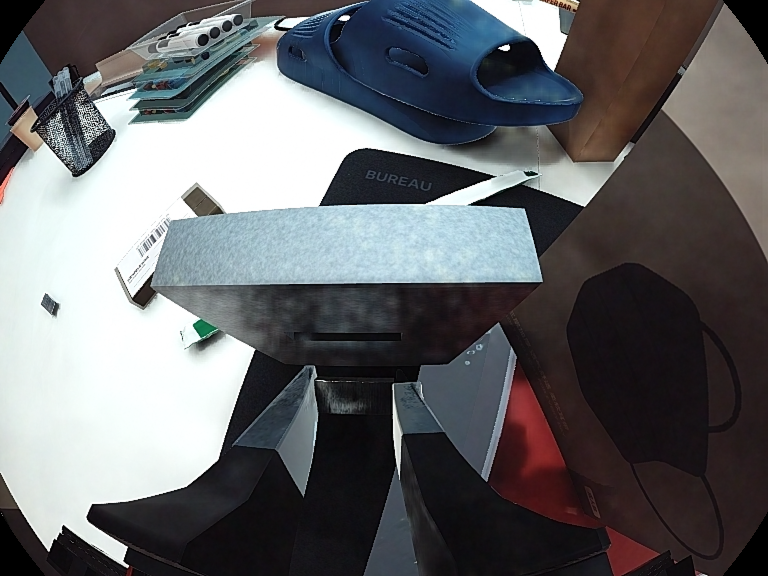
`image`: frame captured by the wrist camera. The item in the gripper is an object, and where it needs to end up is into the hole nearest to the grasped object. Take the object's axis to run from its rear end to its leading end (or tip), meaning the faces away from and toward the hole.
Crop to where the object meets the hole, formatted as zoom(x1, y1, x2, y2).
zoom(250, 240, 450, 440)
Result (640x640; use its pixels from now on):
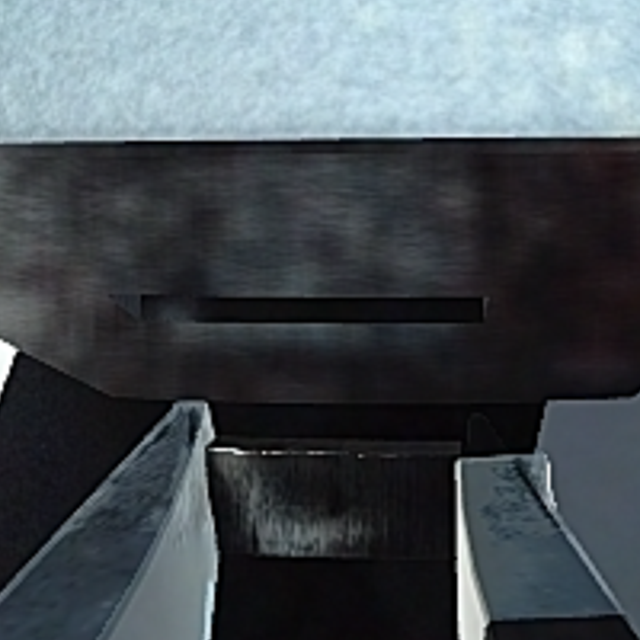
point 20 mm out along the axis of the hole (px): (294, 529)
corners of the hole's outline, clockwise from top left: (105, 294), (488, 296), (483, 323), (139, 320)
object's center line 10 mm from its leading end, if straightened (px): (325, 534)
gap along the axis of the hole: 10.2 mm
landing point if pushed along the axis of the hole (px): (327, 354)
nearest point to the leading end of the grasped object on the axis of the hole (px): (296, 421)
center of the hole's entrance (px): (300, 311)
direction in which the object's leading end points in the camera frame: [-0.01, -1.00, 0.05]
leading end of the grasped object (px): (326, 444)

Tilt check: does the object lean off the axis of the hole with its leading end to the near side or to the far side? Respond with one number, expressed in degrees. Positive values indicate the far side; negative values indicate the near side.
-19

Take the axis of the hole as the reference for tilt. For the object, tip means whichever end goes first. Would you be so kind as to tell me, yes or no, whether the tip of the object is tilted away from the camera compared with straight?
No

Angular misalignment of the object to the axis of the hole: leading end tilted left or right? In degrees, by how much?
2° left

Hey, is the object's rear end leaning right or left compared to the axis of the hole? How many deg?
2° right

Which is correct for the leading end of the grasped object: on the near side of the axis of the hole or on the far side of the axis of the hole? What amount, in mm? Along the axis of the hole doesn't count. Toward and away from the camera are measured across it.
20.9 mm to the far side

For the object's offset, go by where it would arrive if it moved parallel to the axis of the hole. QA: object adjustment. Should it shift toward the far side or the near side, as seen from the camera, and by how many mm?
Near side, 20.9 mm
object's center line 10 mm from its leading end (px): (328, 529)
